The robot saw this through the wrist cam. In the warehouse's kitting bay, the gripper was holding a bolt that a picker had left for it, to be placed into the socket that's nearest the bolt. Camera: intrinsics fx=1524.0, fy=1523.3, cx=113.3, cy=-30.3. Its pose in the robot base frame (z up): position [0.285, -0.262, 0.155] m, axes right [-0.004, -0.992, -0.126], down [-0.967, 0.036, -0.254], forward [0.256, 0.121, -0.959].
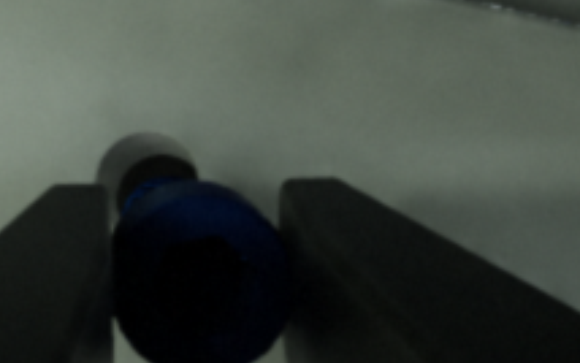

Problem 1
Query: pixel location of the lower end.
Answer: [166, 222]

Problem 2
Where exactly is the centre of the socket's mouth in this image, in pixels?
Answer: [147, 182]

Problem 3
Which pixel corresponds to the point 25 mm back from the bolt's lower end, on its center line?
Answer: [198, 278]

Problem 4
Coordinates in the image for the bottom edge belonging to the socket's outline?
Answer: [147, 234]

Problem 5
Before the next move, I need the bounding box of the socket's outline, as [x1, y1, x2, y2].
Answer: [97, 132, 197, 234]

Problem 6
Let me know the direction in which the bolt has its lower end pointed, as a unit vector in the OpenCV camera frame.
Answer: [-0.05, 0.01, 1.00]

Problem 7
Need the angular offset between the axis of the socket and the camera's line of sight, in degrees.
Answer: 9.1°

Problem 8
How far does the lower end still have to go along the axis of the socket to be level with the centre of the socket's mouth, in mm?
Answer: Hard to tell when looking along the axis: probably 0 to 15 mm. A look from the side would help.

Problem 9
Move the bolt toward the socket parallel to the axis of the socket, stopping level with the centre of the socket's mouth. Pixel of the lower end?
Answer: [169, 224]

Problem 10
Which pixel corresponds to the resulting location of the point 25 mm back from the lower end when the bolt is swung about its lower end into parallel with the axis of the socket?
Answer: [133, 188]

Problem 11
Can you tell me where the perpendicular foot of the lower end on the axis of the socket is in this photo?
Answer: [144, 179]

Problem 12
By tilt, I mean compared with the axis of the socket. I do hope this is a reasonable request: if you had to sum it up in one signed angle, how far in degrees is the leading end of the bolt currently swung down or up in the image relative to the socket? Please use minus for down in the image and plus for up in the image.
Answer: +14.3°

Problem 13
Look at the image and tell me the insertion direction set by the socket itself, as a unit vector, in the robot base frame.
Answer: [0.00, 0.00, -1.00]

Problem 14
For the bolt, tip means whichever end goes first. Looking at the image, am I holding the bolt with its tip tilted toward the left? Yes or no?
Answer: Yes

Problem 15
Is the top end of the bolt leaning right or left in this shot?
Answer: Right.

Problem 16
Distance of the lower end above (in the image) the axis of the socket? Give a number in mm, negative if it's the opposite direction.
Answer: -4

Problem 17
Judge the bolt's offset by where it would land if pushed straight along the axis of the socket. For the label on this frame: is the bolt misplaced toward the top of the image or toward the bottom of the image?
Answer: Bottom

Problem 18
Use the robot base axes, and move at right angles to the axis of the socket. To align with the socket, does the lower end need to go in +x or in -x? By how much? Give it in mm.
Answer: +x, 4 mm

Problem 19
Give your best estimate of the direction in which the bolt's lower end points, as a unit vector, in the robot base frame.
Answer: [0.25, 0.17, -0.95]

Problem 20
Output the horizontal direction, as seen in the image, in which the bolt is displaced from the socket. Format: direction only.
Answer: right

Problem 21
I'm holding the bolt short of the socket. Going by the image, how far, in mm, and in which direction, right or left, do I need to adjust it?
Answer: 2 mm, left

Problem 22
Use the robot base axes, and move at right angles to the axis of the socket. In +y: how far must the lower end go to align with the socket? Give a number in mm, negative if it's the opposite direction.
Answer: 2
